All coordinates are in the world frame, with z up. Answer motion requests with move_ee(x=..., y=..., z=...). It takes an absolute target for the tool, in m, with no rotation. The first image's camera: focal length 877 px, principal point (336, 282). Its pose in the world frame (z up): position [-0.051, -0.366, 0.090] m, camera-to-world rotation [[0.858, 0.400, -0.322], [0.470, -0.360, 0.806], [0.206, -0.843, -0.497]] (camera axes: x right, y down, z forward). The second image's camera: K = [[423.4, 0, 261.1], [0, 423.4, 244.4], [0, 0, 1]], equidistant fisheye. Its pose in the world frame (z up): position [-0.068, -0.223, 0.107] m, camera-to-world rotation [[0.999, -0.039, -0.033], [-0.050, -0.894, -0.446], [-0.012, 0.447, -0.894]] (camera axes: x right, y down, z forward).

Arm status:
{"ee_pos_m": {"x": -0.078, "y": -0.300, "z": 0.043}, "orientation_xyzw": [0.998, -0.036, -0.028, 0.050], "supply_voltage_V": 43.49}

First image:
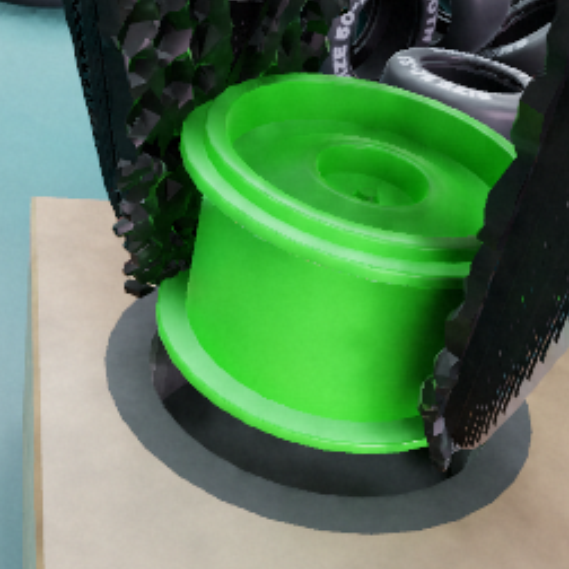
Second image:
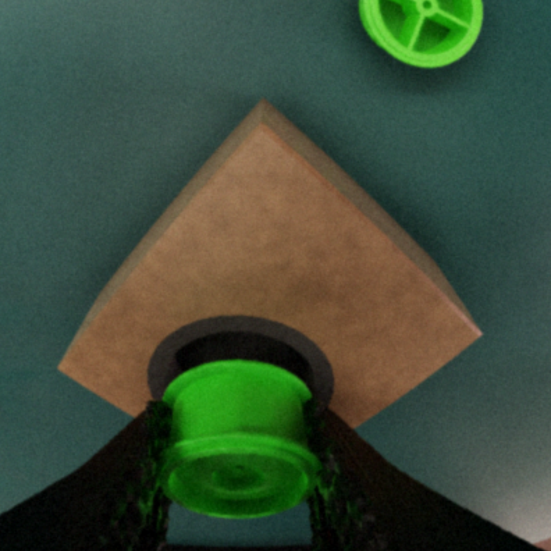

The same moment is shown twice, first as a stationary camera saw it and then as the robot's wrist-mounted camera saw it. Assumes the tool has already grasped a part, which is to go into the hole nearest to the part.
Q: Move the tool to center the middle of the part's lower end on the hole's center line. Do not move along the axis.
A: move_ee(x=-0.078, y=-0.299, z=0.043)

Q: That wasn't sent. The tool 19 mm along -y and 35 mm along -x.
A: move_ee(x=-0.113, y=-0.319, z=0.043)
